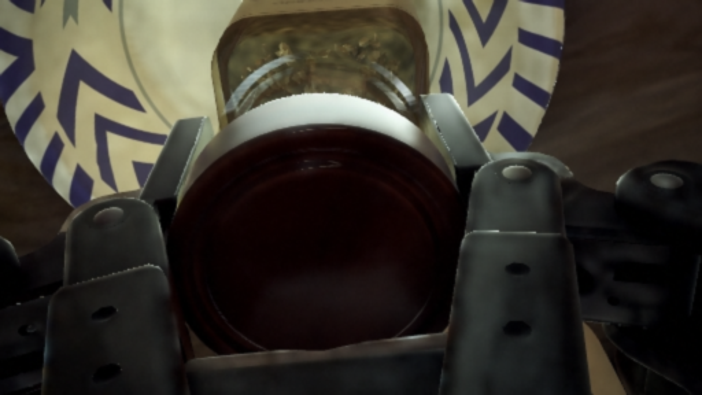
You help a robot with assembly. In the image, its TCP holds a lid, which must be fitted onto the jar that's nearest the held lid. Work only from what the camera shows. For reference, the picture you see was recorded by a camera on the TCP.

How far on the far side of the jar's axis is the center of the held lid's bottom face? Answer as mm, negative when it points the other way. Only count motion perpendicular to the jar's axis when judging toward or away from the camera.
-0.6
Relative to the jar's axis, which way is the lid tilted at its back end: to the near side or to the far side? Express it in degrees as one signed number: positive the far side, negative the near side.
-1
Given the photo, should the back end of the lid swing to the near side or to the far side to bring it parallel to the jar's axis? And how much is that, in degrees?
Far side, 1°
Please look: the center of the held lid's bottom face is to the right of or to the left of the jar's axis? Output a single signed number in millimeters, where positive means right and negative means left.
0.3
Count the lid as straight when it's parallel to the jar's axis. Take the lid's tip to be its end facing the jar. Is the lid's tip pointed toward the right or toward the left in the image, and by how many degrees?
Toward the left, 3°
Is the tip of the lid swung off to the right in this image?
No.
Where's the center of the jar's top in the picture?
(321, 185)
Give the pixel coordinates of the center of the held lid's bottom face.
(321, 225)
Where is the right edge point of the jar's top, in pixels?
(427, 192)
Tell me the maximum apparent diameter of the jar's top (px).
214 px
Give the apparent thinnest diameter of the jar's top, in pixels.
188 px
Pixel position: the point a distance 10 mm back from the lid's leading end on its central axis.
(322, 261)
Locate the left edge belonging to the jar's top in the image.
(213, 178)
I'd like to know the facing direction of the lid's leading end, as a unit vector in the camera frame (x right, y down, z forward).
[-0.06, -0.47, 0.88]
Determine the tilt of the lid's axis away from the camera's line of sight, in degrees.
30°
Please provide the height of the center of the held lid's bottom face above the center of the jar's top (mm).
14.2 mm
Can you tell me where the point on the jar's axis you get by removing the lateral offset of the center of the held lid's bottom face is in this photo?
(318, 228)
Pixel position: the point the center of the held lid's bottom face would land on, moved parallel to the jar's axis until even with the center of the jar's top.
(323, 183)
